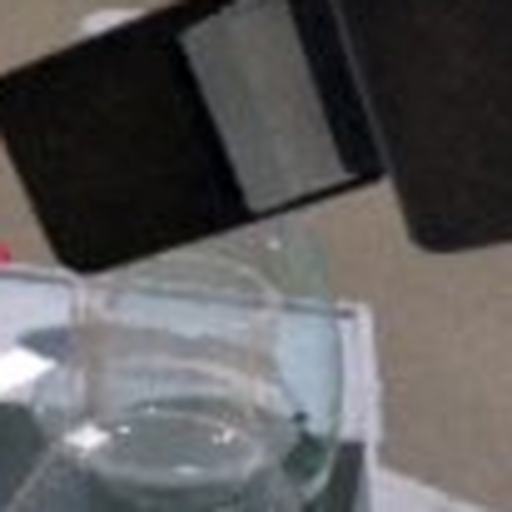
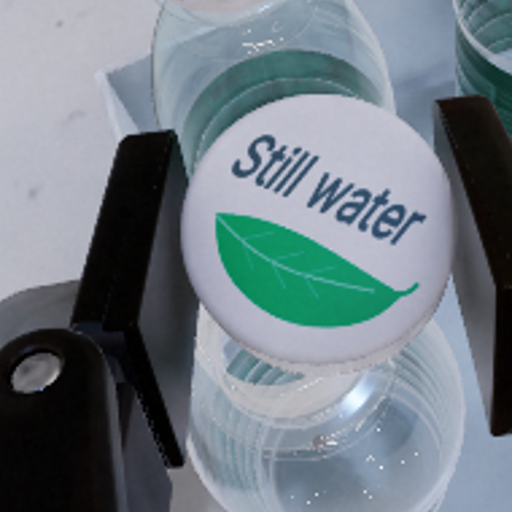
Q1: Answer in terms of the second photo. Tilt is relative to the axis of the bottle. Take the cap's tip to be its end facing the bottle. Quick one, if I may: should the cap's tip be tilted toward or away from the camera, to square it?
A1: Toward
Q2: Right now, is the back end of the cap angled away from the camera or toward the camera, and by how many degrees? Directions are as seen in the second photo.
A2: Toward the camera, 11 degrees
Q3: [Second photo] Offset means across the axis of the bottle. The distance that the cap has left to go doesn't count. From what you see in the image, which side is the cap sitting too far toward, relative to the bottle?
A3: The right
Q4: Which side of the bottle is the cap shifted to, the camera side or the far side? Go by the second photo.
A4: The far side, 1.2 mm.
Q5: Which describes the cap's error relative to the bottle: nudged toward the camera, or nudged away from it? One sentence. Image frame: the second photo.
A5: It's nudged away from the camera.
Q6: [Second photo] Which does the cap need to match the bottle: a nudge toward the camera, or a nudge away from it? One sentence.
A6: It needs a nudge toward the camera.
